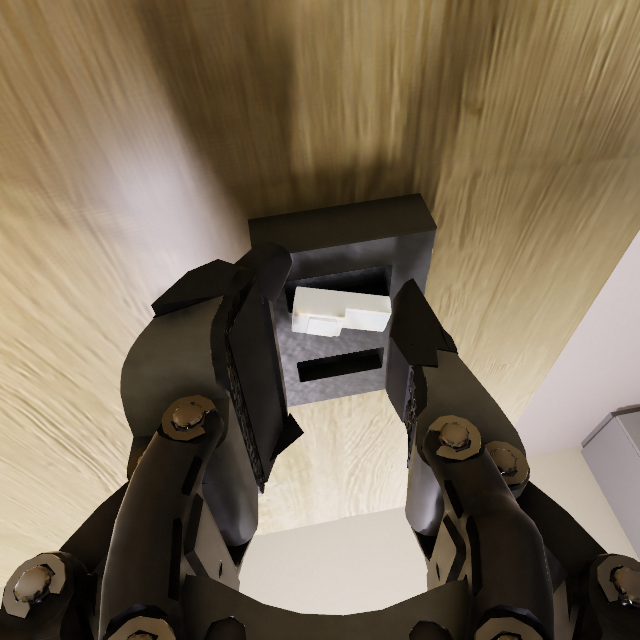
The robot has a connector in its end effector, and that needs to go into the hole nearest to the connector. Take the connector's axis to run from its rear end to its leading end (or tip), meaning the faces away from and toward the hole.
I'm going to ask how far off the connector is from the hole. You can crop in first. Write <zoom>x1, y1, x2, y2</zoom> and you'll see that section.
<zoom>220, 200, 430, 410</zoom>
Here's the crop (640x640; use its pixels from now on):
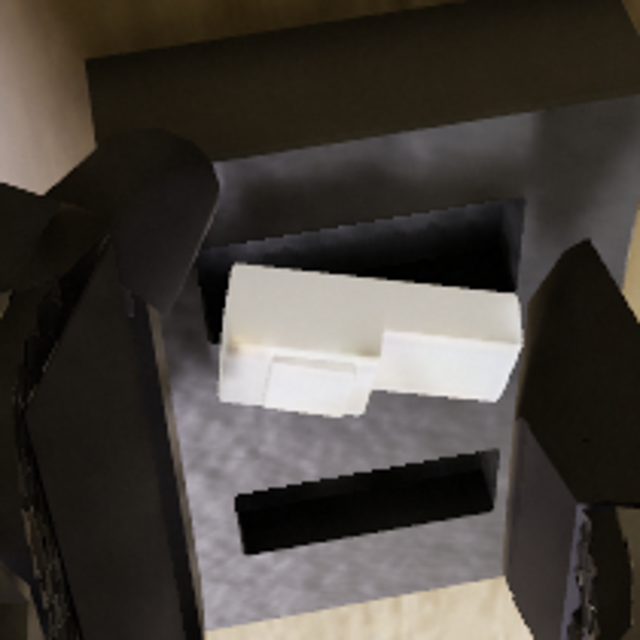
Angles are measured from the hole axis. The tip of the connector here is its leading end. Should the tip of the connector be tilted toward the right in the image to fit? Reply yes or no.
no
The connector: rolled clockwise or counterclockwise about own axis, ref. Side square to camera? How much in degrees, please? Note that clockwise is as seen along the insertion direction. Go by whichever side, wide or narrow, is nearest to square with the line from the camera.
11 degrees clockwise
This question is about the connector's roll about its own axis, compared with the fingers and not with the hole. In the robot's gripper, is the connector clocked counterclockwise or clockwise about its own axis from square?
Clockwise
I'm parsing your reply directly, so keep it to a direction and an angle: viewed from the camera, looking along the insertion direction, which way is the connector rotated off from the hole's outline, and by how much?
clockwise 11°
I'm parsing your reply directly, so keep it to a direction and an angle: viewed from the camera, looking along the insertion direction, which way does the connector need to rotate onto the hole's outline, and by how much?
counterclockwise 11°
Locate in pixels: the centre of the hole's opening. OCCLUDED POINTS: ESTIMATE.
(362, 272)
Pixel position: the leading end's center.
(368, 307)
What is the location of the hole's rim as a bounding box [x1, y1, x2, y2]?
[193, 195, 526, 345]
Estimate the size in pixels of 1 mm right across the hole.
10.9
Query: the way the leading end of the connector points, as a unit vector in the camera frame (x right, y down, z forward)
[0.01, -0.79, 0.61]
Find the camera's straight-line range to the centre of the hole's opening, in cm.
13.3 cm
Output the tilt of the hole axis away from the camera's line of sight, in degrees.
49
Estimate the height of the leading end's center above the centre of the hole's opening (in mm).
3.7
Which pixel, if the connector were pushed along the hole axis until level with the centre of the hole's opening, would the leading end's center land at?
(360, 277)
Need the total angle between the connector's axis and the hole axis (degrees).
11
